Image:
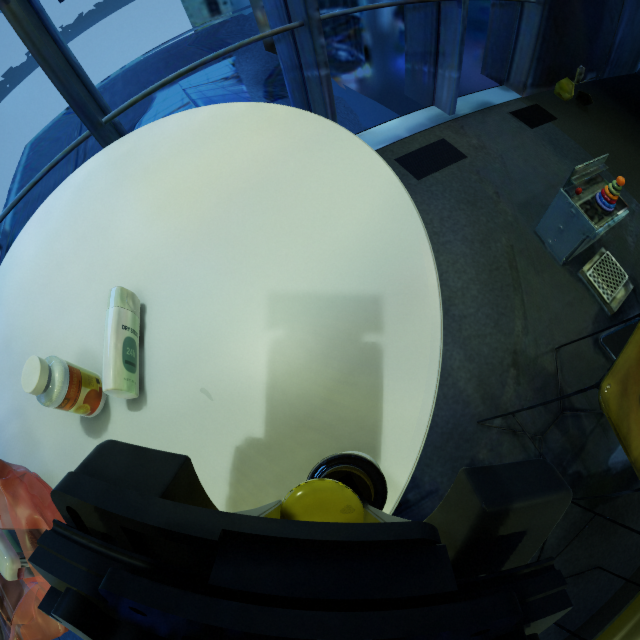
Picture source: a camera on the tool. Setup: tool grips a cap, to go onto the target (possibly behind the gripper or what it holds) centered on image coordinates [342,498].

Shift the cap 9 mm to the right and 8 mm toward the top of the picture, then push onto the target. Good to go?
Not yet. Swing the cap's back end 8° to the left, pivoting on its leading end. Then make that move, and guide it straight on.
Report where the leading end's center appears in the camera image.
(321, 516)
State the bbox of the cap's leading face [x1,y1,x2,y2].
[281, 478, 362, 552]
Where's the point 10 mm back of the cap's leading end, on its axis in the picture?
(321, 520)
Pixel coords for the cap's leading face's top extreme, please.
(321, 478)
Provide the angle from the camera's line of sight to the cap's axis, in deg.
12°
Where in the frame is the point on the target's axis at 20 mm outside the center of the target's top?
(338, 505)
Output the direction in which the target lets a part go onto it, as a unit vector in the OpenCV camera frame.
[0.15, 0.38, 0.91]
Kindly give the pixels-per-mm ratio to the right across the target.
1.9
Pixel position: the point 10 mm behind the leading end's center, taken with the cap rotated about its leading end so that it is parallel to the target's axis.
(318, 520)
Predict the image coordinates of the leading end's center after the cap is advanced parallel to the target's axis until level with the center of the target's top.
(324, 512)
